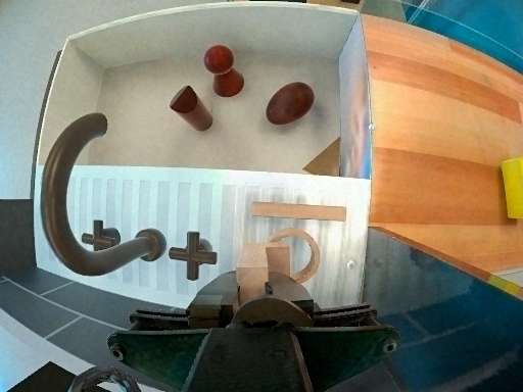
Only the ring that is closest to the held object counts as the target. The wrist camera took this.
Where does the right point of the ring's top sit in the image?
x=320, y=258
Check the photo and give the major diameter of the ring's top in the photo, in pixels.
58 px
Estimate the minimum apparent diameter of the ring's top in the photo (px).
55 px
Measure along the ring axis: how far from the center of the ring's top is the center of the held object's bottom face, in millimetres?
Unclear when looking along the axis: about 0 to 11 mm. A look from the side would help.
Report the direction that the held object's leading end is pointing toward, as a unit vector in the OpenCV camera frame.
[-0.02, -0.01, 1.00]
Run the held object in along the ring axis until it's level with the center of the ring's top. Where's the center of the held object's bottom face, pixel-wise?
x=265, y=261
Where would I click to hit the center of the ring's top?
x=291, y=258
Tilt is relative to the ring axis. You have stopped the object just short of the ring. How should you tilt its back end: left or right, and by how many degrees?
Left, 4°
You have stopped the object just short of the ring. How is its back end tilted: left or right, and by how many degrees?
Right, 4°
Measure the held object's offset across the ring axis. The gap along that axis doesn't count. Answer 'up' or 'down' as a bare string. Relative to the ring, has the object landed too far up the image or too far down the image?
down
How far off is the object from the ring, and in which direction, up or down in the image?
2 mm down
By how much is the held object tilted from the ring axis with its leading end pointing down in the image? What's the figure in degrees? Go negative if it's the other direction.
-1
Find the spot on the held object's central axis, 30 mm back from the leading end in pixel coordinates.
x=267, y=276
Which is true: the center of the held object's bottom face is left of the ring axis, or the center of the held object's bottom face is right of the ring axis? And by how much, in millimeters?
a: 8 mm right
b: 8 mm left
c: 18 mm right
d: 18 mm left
d
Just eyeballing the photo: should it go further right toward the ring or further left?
It should go further right.
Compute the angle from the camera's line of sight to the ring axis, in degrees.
15°
